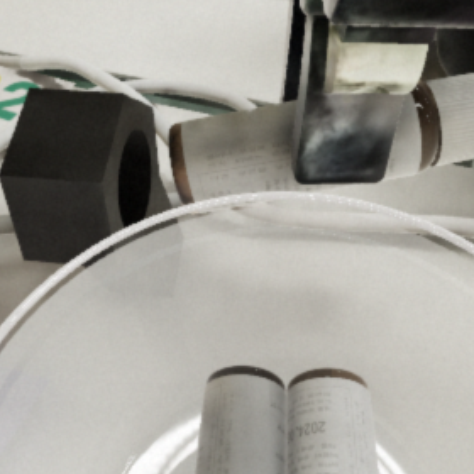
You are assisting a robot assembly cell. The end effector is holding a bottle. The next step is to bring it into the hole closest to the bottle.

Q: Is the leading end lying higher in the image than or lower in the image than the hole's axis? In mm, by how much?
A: 4 mm higher
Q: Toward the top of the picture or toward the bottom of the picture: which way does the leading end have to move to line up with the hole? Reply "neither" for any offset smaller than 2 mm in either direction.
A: Down
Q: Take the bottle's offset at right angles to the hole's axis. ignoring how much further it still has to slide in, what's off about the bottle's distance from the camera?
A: it's too close
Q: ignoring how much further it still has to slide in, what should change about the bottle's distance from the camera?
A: make it farther
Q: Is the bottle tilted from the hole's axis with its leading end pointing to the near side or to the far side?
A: Near side
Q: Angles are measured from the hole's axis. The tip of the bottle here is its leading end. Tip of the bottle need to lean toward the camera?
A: No
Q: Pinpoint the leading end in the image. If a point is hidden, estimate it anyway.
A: (177, 170)
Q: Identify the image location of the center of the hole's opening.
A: (136, 181)
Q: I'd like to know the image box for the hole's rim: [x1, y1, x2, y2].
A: [118, 128, 151, 233]
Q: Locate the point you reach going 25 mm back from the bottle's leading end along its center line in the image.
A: (273, 152)
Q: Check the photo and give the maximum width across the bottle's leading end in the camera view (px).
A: 91
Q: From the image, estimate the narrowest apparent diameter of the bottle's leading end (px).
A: 14
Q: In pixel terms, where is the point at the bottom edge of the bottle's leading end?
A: (186, 214)
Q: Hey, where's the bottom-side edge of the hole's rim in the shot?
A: (133, 233)
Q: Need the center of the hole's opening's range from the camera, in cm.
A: 14.3 cm
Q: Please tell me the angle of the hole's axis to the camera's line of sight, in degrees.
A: 72
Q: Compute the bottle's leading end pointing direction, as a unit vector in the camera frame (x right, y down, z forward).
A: [-0.98, 0.18, 0.05]
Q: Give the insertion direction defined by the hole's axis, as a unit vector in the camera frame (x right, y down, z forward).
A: [-0.99, -0.08, 0.11]
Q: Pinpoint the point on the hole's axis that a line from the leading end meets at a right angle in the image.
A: (179, 184)
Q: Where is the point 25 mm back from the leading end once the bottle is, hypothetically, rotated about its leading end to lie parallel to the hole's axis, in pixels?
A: (274, 176)
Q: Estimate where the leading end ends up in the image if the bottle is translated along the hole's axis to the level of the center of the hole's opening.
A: (134, 167)
